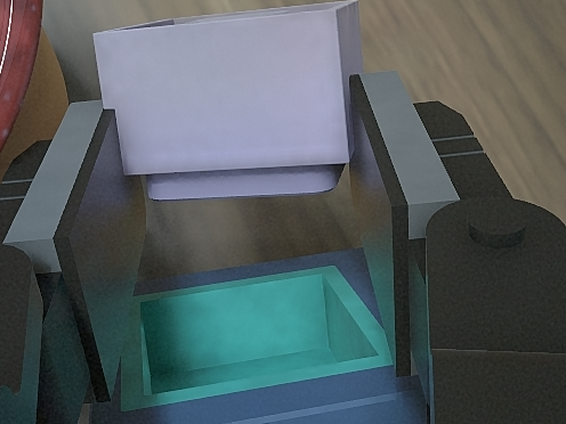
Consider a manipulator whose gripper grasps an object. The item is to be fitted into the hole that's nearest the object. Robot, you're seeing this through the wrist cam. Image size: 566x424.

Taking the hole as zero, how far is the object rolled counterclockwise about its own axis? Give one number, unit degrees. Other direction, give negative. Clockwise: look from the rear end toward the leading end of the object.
-21

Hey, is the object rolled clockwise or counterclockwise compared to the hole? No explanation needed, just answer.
clockwise

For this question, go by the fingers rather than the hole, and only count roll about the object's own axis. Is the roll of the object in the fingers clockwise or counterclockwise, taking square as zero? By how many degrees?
clockwise, 11 degrees

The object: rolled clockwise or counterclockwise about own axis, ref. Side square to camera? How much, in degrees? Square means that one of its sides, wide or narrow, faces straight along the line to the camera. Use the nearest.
clockwise, 13 degrees
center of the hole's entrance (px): (246, 325)
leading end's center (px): (256, 174)
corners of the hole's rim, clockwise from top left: (139, 302), (322, 273), (379, 355), (143, 396)
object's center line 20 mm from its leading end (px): (241, 41)
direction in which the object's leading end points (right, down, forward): [0.11, 0.97, 0.20]
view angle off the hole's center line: 65 degrees
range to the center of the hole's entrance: 12.6 cm
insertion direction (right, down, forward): [0.10, 0.97, 0.21]
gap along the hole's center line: 0.0240 m
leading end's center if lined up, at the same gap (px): (229, 177)
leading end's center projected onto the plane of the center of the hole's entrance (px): (271, 322)
